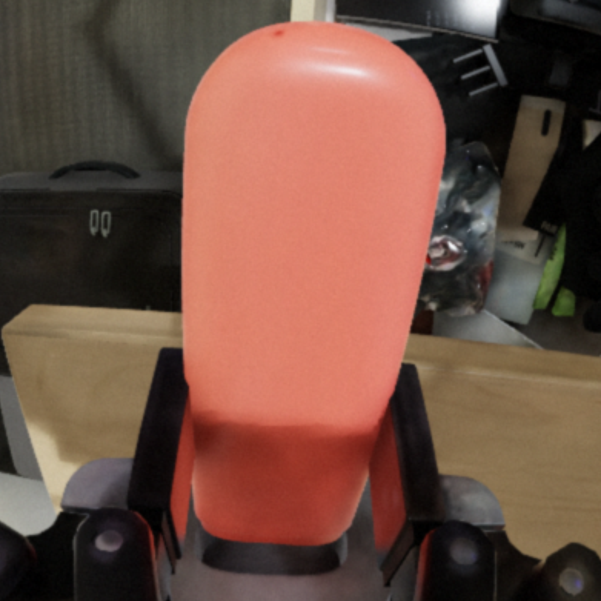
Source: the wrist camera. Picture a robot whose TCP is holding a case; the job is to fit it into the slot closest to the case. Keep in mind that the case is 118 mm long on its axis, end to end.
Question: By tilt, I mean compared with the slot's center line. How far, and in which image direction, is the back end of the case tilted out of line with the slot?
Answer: 3° to the right
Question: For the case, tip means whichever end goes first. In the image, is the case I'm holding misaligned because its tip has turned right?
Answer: No
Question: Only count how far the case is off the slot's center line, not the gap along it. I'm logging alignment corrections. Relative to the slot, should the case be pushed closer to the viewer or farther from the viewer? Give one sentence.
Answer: It should be pushed closer to the viewer.
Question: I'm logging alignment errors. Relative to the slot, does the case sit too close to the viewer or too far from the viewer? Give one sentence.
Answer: It sits too far from the viewer.
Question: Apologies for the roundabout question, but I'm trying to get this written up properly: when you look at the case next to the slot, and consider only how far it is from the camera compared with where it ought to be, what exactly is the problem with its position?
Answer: It's too far from the camera
